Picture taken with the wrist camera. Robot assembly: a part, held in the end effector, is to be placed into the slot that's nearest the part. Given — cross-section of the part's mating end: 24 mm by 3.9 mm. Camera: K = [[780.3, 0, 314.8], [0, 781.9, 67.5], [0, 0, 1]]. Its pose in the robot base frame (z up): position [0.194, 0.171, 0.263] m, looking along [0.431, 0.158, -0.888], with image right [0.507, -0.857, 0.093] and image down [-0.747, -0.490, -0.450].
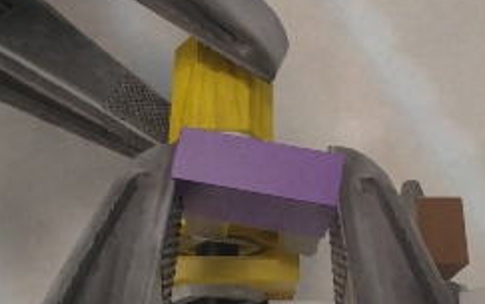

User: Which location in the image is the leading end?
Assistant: (252, 240)

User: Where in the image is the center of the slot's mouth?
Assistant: (215, 241)

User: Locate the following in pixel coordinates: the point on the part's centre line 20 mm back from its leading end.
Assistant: (254, 210)

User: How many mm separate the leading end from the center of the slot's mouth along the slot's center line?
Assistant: Hard to tell when looking along the axis: roughly 0 to 10 mm. A side view would help.

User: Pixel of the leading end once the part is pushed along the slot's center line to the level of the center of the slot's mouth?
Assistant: (252, 241)

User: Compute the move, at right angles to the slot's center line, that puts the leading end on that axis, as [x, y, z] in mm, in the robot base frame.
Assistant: [-3.7, 5.8, 0.0]

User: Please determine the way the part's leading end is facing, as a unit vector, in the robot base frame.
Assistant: [0.01, 0.00, -1.00]

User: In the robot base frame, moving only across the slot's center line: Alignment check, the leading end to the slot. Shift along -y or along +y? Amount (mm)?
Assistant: 5.8 mm +y

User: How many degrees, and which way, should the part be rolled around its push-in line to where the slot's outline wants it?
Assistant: 10° counterclockwise.

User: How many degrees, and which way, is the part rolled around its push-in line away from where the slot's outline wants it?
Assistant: 10° clockwise.

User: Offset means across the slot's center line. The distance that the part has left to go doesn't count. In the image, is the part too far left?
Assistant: No

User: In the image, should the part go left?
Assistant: Yes

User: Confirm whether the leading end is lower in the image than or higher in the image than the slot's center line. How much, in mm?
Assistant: 0.3 mm higher

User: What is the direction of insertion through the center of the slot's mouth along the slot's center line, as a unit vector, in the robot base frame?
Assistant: [0.00, 0.00, -1.00]

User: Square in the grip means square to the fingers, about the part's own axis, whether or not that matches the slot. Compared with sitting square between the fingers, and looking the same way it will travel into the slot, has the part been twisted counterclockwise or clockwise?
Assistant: clockwise

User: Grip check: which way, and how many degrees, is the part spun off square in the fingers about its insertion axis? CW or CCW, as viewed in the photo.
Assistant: CW 9°

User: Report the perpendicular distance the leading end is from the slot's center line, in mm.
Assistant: 6.9
